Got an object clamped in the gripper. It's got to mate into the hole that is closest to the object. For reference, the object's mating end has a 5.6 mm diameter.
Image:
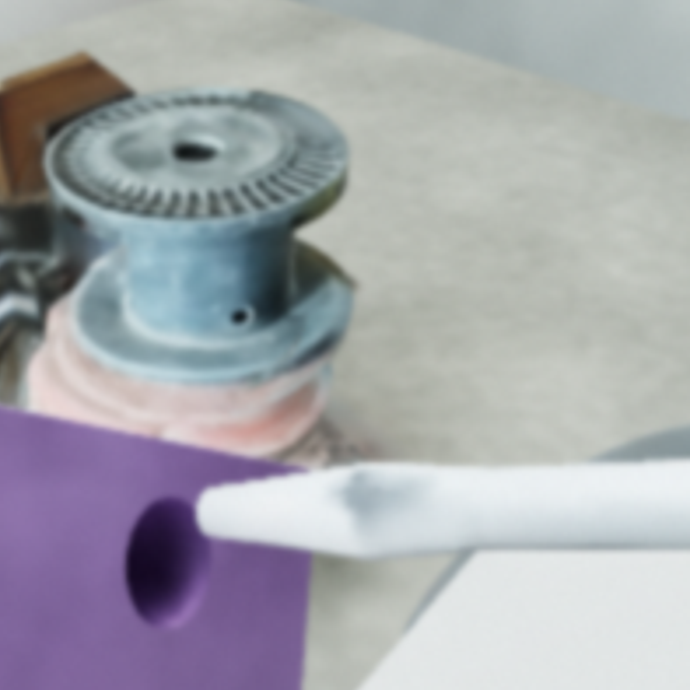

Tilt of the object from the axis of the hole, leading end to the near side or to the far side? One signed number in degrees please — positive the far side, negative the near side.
-2
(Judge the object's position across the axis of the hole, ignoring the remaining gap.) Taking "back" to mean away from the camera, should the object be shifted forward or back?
back
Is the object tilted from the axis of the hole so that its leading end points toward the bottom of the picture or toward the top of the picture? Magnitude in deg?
3 degrees down
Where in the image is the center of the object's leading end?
[210, 512]
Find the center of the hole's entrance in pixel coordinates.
[170, 563]
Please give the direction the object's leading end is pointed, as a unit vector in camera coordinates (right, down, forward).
[-0.82, 0.00, 0.57]
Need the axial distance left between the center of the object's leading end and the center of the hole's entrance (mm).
4
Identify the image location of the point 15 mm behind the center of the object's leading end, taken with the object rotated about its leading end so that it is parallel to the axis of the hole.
[425, 519]
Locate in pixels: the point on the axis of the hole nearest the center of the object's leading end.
[220, 566]
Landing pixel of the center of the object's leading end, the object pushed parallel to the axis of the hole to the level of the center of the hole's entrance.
[160, 511]
